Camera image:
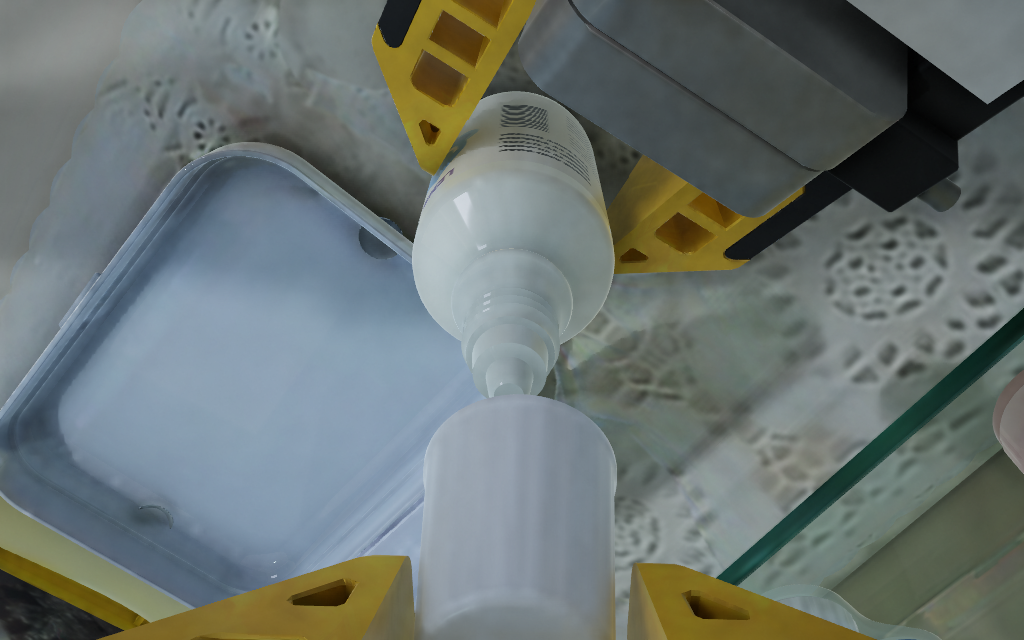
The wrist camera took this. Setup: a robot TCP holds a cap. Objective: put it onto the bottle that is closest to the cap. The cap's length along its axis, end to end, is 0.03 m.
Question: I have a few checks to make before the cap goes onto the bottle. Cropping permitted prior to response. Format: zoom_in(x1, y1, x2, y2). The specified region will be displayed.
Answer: zoom_in(180, 80, 740, 640)
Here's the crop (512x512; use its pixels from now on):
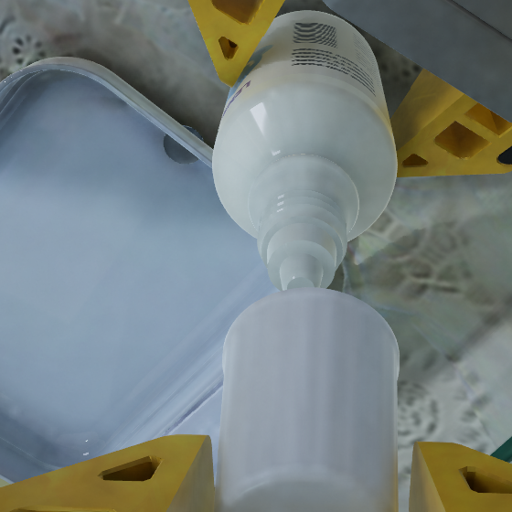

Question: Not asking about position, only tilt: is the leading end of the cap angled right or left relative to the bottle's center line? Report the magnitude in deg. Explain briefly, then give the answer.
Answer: Leading end at (310, 357)
20 mm back along its center line: (307, 466)
If it were straight, that would be at (307, 464)
The difference has a component of 0.6 px left
At about 8.44 px/mm, that's 0.6 / 8.44 = 0.1 mm
Its rear end leans asin(0.1 / 20) = 0° that way
=> 0°

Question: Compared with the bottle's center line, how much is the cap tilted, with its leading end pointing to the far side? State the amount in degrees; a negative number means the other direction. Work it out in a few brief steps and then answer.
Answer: If it were straight, the cap would be seen about 39° from end-on
It's seen about 40° from end-on
Its rear end leans 40 - 39 = 1° to the far side, so its leading end points to the near side
=> -1

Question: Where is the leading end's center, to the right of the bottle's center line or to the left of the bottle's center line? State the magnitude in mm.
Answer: Right, 2.1 mm

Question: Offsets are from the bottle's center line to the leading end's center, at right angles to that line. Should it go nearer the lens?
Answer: No

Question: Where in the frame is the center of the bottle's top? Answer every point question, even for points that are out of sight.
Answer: (300, 288)

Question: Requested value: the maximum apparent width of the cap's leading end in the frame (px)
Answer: 175 px

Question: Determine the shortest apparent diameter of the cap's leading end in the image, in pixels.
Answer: 137 px

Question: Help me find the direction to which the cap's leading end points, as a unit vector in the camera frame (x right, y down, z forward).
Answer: [0.03, -0.49, 0.87]

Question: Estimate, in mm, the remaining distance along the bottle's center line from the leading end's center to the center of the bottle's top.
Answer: 30.6 mm

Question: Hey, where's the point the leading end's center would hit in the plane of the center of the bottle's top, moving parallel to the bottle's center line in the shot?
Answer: (314, 247)

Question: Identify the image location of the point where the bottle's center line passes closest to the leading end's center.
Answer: (294, 404)
